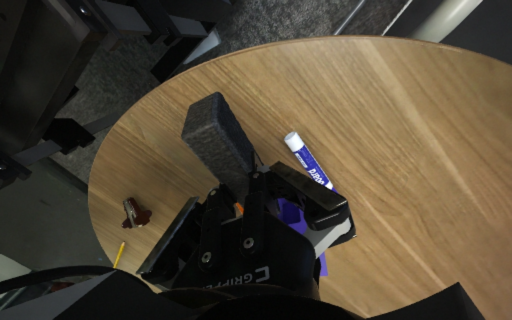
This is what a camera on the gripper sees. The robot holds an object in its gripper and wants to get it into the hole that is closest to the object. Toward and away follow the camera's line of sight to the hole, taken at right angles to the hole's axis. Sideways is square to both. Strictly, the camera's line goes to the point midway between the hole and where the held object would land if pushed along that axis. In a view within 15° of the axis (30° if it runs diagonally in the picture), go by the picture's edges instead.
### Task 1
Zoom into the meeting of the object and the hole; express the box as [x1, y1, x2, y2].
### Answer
[140, 90, 330, 280]
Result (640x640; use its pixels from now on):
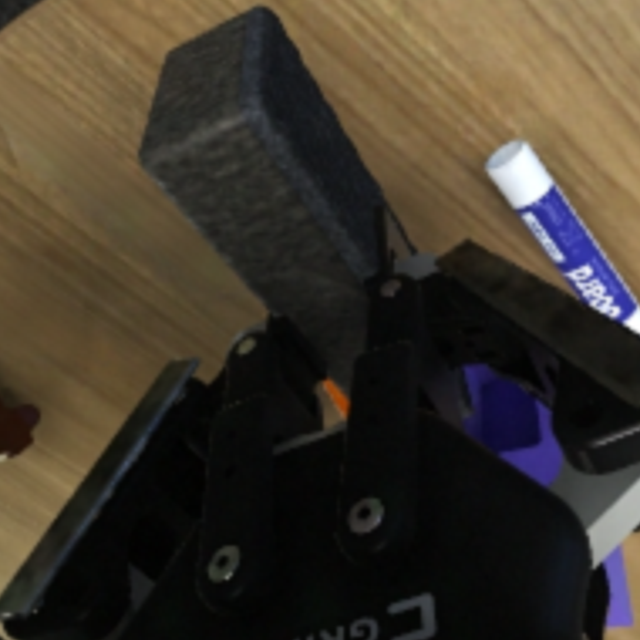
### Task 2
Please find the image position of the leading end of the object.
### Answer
(421, 370)
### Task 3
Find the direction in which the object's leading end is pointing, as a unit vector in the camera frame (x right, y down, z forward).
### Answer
[0.41, 0.66, 0.63]
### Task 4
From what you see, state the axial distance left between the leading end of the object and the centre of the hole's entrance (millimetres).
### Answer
27.6 mm
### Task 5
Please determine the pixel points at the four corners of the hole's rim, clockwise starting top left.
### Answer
(446, 337), (526, 317), (543, 445), (450, 462)
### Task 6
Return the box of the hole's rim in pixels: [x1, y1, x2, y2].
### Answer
[446, 317, 543, 462]
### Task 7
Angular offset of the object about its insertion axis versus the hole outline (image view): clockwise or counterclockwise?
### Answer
counterclockwise
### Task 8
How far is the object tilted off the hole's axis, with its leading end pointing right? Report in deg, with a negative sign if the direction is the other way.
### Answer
-1
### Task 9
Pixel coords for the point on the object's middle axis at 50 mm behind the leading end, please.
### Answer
(355, 279)
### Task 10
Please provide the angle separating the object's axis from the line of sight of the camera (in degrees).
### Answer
40 degrees
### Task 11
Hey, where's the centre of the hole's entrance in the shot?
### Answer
(490, 386)
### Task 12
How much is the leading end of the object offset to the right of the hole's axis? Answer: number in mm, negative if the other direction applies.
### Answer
-16.4
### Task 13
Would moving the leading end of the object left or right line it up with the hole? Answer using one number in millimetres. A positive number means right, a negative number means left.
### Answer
16.4
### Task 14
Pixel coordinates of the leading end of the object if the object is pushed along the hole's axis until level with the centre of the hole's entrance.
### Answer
(451, 409)
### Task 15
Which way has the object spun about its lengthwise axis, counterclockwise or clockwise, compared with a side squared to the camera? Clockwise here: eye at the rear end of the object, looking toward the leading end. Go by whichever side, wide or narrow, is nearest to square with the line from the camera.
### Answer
clockwise
